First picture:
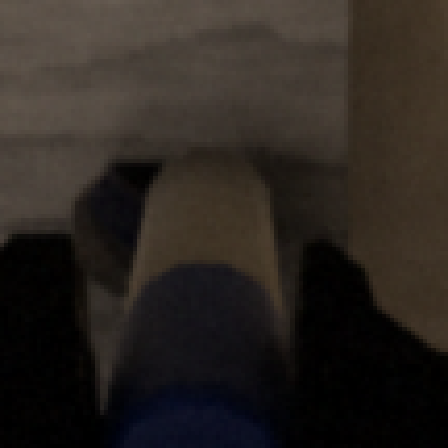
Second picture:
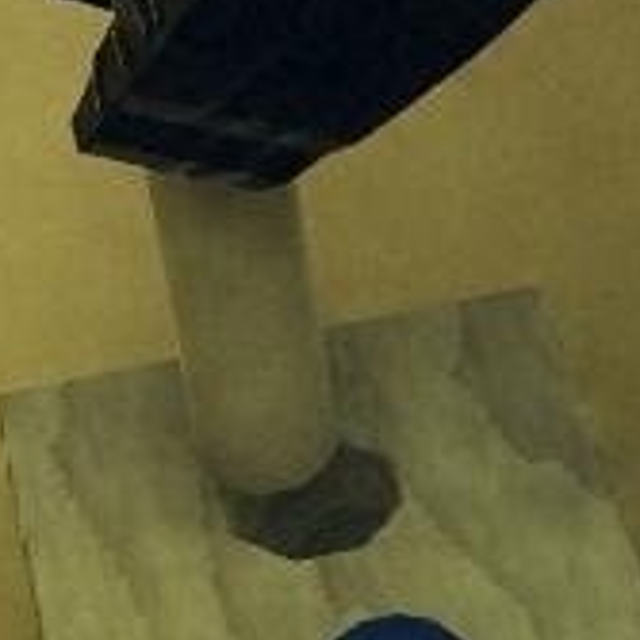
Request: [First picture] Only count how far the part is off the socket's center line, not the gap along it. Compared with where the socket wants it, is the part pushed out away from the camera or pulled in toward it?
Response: Pulled in

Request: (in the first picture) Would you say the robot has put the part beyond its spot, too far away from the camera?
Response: No

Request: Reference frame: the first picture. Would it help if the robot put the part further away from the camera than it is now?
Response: Yes

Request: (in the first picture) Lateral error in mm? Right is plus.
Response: 4.4 mm

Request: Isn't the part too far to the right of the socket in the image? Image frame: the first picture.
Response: Yes

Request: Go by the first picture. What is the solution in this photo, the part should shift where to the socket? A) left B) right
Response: A
